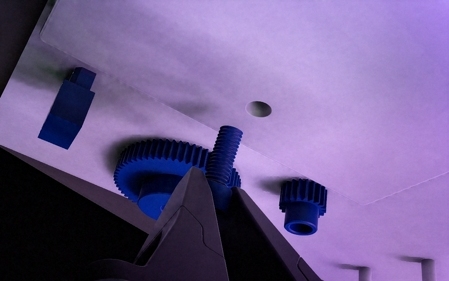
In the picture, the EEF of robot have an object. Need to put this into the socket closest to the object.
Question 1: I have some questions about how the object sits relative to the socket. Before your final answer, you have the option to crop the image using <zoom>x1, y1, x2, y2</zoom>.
<zoom>160, 70, 310, 220</zoom>
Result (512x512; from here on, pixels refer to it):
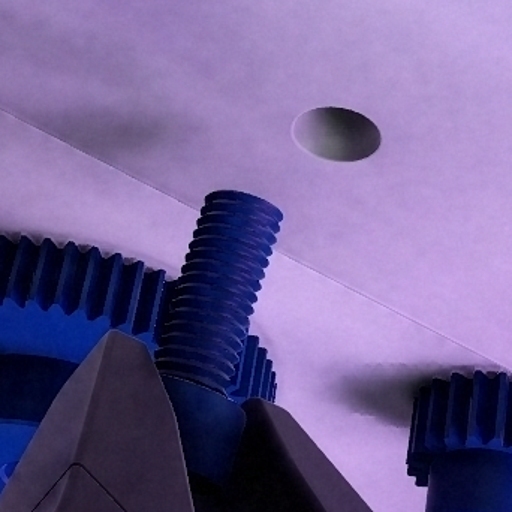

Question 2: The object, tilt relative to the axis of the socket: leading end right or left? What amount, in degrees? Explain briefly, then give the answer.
Leading end at (244, 206)
20 mm back along its center line: (184, 392)
If it were straight, that would be at (212, 379)
The difference has a component of 26.7 px left
At about 10.54 px/mm, that's 26.7 / 10.54 = 2.5 mm
Its back end leans asin(2.5 / 20) = 7° that way, so its leading end points right
Answer: 7° right

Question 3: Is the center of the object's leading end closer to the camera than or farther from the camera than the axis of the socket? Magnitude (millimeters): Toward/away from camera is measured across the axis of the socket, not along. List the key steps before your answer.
Leading end at (244, 206), socket at (336, 135)
Gap along the axis ≈ 11.1 mm
Pushed straight in, it lands at (261, 119)
Its miss has a component of 3.7 px closer to the camera
Scale that way ≈ 5.9 px/mm
Offset = 3.7 / 5.9 = 0.6 mm
Answer: 0.6 mm closer

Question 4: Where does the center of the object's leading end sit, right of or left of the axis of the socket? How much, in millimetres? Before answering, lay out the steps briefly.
Leading end at (244, 206), socket at (336, 135)
Gap along the axis ≈ 11.1 mm
Pushed straight in, it lands at (261, 119)
Its miss has a component of 76.6 px left
Scale that way ≈ 9.69 px/mm
Offset = 76.6 / 9.69 = 7.9 mm
Answer: 7.9 mm left

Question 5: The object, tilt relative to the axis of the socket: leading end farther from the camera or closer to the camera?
Closer

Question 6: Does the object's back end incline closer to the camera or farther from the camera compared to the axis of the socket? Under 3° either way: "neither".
Farther

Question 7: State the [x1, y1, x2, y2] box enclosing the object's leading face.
[206, 187, 283, 224]

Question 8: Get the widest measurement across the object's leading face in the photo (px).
81

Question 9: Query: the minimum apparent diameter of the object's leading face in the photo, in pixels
27

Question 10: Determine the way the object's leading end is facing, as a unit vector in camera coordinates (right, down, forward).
[0.30, -0.90, 0.31]

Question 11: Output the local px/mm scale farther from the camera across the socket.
5.9

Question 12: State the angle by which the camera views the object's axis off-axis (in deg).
70

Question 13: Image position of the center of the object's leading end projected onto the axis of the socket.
(322, 223)
